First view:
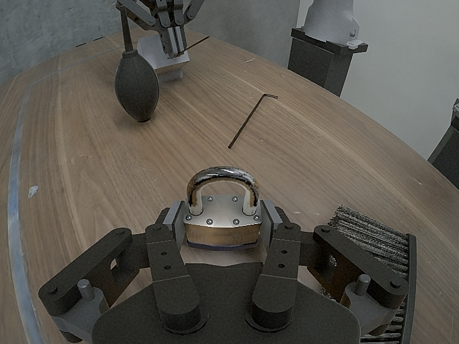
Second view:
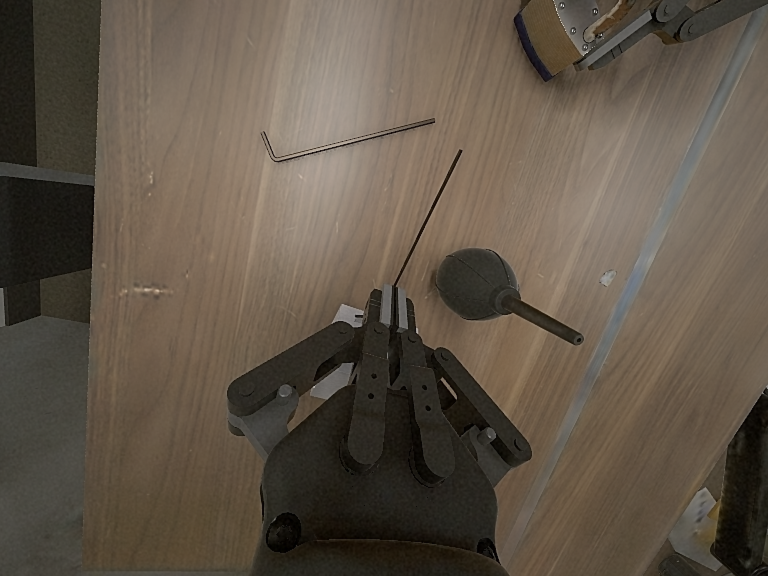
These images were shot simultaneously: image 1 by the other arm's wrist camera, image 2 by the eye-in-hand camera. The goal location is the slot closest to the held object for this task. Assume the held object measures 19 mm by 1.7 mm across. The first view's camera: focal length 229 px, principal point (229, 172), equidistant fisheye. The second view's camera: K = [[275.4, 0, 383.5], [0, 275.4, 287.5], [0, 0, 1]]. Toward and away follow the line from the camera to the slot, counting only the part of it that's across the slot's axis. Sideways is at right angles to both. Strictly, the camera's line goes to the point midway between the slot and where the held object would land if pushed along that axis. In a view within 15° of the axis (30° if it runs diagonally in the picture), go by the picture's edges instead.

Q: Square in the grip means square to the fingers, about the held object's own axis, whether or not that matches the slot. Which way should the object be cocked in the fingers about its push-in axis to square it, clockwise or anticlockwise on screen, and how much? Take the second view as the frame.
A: clockwise, 16.6°
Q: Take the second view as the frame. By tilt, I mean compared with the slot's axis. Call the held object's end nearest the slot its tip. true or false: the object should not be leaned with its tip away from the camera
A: false
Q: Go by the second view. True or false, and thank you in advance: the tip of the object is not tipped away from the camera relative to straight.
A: True
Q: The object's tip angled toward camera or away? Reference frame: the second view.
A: toward
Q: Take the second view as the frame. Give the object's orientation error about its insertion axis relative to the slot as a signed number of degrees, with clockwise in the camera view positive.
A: -16.5°
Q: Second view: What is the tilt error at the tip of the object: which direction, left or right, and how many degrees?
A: Right, 5.8°
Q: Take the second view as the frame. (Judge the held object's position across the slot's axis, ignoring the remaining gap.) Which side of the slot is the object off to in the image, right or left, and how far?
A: Left, 3 mm
